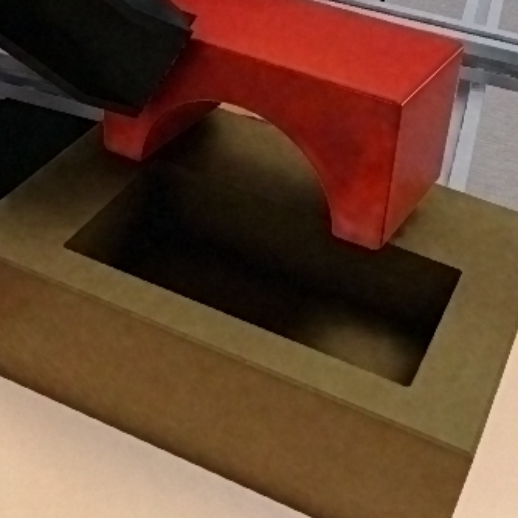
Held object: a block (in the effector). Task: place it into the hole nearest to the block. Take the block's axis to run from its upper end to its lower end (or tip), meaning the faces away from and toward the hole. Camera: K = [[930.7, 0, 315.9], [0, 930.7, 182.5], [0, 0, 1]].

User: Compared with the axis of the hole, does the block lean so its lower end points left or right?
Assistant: Right
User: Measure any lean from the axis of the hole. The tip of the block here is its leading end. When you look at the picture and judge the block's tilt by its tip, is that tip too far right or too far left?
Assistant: The tip is too far right.
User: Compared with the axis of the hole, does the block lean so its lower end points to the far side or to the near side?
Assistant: Near side
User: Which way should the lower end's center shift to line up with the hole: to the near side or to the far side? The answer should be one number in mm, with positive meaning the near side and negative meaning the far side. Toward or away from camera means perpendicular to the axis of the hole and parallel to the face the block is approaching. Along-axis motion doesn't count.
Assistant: +23.7
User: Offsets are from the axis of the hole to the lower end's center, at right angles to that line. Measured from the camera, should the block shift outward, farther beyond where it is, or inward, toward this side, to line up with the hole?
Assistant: Inward
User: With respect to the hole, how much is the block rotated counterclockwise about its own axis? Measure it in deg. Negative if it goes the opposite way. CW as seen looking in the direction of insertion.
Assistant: -6
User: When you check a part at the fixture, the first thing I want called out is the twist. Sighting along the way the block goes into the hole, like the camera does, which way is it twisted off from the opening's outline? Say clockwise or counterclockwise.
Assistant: clockwise
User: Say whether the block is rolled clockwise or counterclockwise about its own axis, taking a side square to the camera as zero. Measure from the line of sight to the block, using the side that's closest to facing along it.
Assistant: Clockwise
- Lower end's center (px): (271, 165)
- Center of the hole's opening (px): (268, 258)
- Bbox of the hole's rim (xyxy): [61, 157, 463, 388]
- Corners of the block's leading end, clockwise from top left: (103, 150), (187, 94), (440, 180), (379, 254)
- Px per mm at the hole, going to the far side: 3.6
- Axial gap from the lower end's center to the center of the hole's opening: 3.9 mm
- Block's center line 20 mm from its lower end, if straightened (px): (283, 76)
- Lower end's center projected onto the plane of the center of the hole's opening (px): (269, 181)
